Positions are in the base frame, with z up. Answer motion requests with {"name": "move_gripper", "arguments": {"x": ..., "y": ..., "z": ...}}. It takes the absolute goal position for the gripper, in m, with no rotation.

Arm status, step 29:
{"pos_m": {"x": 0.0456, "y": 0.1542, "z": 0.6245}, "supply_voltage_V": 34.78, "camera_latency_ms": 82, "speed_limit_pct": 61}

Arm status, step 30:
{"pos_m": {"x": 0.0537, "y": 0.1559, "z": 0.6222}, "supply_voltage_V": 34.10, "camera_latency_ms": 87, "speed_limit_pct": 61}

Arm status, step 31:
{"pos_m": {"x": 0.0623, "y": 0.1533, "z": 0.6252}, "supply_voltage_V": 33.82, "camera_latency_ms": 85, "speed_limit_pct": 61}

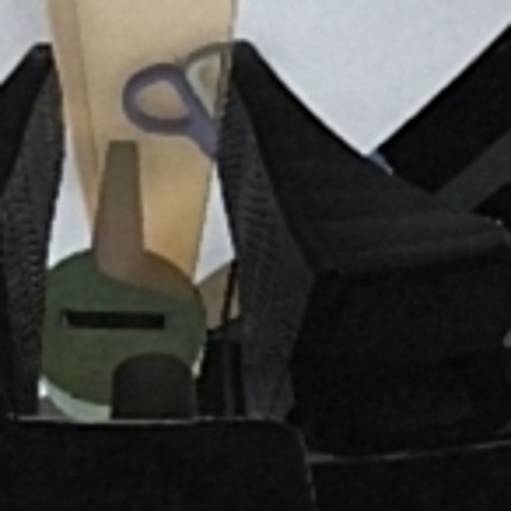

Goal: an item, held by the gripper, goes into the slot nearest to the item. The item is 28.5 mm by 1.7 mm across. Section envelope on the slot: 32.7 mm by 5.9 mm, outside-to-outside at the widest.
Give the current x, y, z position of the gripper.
{"x": 0.0623, "y": 0.1533, "z": 0.6252}

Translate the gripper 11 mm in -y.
{"name": "move_gripper", "arguments": {"x": 0.0623, "y": 0.1423, "z": 0.6252}}

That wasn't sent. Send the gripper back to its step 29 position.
{"name": "move_gripper", "arguments": {"x": 0.0456, "y": 0.1542, "z": 0.6245}}

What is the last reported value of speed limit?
61%
